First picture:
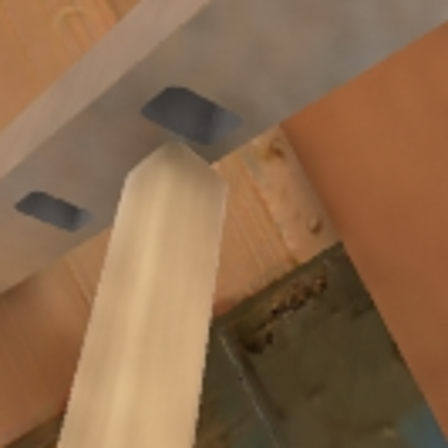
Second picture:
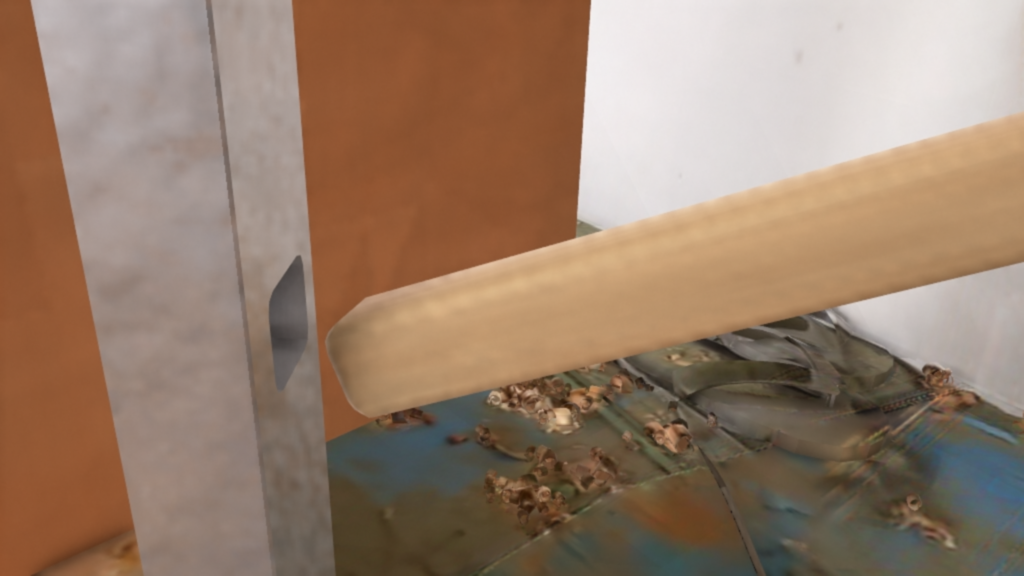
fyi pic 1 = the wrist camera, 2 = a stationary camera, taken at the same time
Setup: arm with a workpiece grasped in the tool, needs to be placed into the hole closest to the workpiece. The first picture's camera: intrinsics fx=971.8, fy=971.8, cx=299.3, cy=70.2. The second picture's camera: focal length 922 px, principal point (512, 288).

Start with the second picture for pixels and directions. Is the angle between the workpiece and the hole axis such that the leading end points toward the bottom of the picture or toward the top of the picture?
down
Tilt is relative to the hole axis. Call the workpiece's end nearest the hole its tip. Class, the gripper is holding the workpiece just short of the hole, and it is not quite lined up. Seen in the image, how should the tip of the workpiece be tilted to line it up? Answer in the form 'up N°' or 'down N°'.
up 16°
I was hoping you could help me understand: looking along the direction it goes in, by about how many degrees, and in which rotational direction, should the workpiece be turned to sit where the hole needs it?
8° counterclockwise
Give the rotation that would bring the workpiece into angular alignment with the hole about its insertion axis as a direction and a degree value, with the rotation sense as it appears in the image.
anticlockwise 8 deg
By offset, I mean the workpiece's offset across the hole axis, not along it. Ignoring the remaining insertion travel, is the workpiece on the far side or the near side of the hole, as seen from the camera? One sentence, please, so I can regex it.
It is on the far side.
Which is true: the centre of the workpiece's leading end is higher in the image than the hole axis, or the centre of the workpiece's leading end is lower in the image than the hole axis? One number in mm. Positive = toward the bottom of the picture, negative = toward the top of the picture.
5.9
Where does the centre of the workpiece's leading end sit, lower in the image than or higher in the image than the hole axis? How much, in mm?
5.9 mm lower
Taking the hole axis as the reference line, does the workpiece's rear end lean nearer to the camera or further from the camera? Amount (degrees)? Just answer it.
19° nearer
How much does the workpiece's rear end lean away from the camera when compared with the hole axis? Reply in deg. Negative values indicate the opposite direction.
-19
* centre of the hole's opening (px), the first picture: (190, 116)
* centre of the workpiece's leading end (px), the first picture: (178, 174)
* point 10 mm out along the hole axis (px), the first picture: (181, 153)
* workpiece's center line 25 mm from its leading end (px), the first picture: (164, 247)
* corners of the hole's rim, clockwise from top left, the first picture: (134, 112), (173, 82), (249, 120), (206, 147)
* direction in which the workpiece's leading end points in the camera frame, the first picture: [0.01, -0.53, 0.85]
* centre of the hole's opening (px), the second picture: (289, 322)
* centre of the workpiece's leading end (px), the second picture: (356, 359)
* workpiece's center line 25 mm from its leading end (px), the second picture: (480, 326)
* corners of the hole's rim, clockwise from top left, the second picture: (301, 248), (309, 341), (277, 401), (266, 299)
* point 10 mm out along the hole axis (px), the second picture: (347, 325)
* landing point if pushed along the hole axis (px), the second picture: (301, 356)
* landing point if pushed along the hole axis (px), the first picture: (187, 138)
